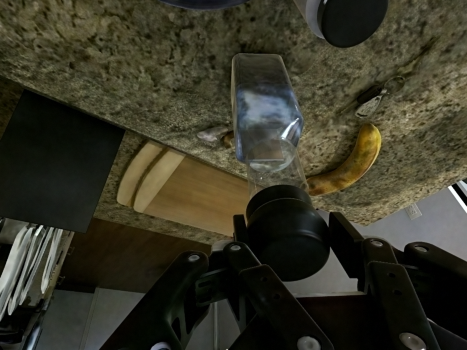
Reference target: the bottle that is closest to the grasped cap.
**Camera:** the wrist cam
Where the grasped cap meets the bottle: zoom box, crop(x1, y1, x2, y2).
crop(210, 140, 360, 290)
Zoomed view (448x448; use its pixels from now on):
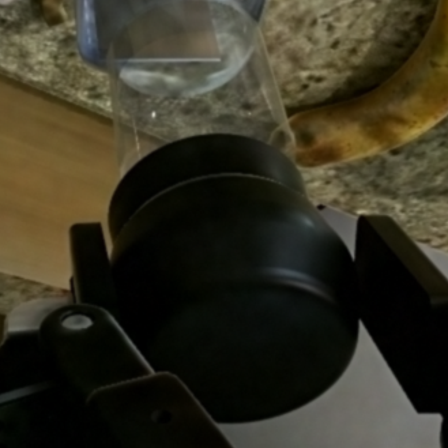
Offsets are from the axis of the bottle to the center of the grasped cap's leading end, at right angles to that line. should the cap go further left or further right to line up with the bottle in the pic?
further right
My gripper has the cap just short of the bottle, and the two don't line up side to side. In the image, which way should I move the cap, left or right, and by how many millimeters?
Right, 2.0 mm
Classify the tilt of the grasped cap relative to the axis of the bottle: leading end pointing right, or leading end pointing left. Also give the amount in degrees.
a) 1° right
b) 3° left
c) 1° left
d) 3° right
b
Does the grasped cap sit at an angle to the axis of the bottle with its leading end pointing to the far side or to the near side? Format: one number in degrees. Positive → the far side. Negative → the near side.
17
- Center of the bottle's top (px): (207, 173)
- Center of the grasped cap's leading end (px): (207, 214)
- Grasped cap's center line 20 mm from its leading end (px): (223, 275)
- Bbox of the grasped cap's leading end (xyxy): [107, 132, 307, 285]
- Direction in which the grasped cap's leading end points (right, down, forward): [-0.02, -0.54, 0.84]
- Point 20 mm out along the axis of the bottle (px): (221, 244)
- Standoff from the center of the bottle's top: 11.5 mm
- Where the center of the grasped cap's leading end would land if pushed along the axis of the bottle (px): (199, 174)
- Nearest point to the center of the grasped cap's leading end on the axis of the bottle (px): (215, 213)
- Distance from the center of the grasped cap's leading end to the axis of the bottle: 2.0 mm
